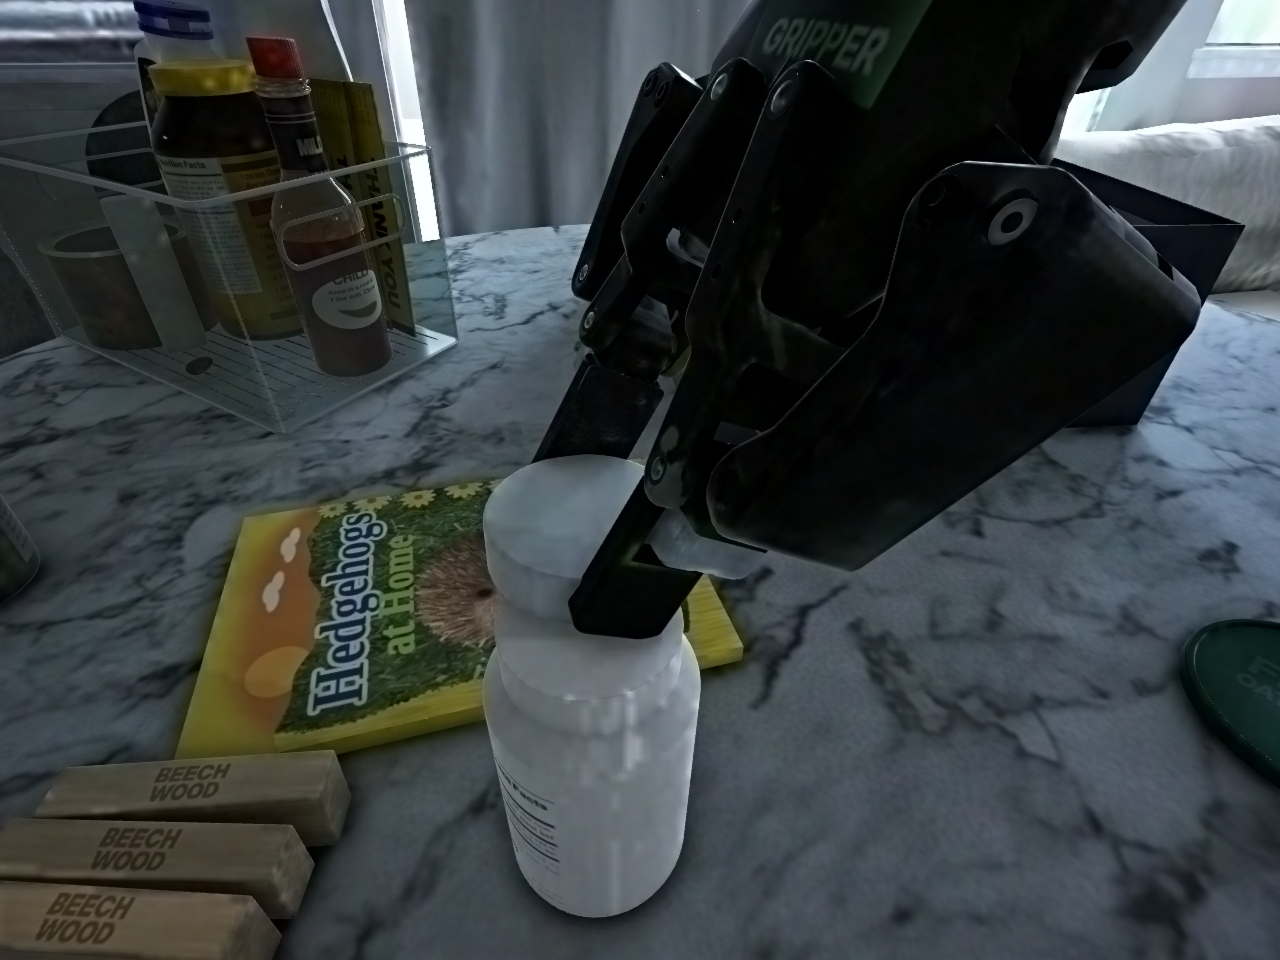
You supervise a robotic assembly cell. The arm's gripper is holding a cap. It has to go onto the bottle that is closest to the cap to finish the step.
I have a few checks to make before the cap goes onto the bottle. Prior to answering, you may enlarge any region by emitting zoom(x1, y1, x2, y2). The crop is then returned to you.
zoom(410, 400, 790, 780)
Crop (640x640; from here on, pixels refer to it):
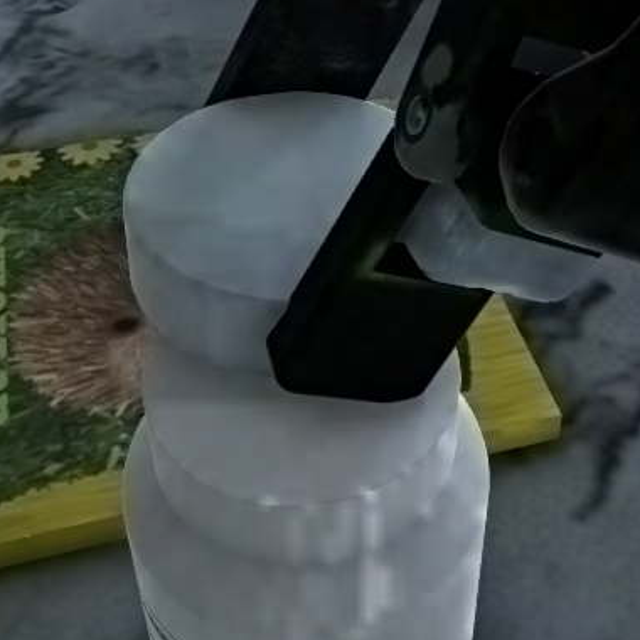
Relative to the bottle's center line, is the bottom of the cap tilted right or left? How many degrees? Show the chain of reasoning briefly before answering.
Bottom at x=297, y=254
10 mm back along its center line: x=298, y=200
If it were straight, that would be at x=294, y=201
The difference has a component of 3.1 px right
At about 7.26 px/mm, that's 3.1 / 7.26 = 0.4 mm
Its rear end leans asin(0.4 / 10) = 2° that way, so its bottom points left
Answer: Left, 2°
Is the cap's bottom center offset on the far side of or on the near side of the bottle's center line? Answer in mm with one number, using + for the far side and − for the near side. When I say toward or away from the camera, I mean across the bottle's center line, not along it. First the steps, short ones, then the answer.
Bottom at x=297, y=254, bottle at x=302, y=368
Gap along the axis ≈ 1.4 mm
Pushed straight on, it lands at x=297, y=261
Its miss has a component of 107.0 px to the far side
Scale that way ≈ 5.3 px/mm
Offset = 107.0 / 5.3 = 20.2 mm
Answer: 20.2
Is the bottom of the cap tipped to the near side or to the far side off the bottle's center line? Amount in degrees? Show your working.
Bottom at x=297, y=254
10 mm back along its center line: x=298, y=200
If it were straight, that would be at x=294, y=201
The difference has a component of 0.7 px to the far side
At about 4.68 px/mm, that's 0.7 / 4.68 = 0.1 mm
Its rear end leans asin(0.1 / 10) = 1° that way, so its bottom points to the near side
Answer: Near side, 1°
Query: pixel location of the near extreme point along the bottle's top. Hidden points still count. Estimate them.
x=309, y=506
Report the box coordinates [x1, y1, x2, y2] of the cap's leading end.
[129, 156, 460, 379]
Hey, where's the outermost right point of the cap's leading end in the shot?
x=459, y=250
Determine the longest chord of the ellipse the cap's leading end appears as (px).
331 px
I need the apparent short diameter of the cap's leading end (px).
222 px
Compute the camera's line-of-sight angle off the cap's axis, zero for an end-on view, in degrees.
48°
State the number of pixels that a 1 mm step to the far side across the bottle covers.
5.9
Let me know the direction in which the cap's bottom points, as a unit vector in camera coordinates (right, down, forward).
[-0.06, 0.81, 0.58]
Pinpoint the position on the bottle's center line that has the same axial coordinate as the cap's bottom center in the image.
x=302, y=361
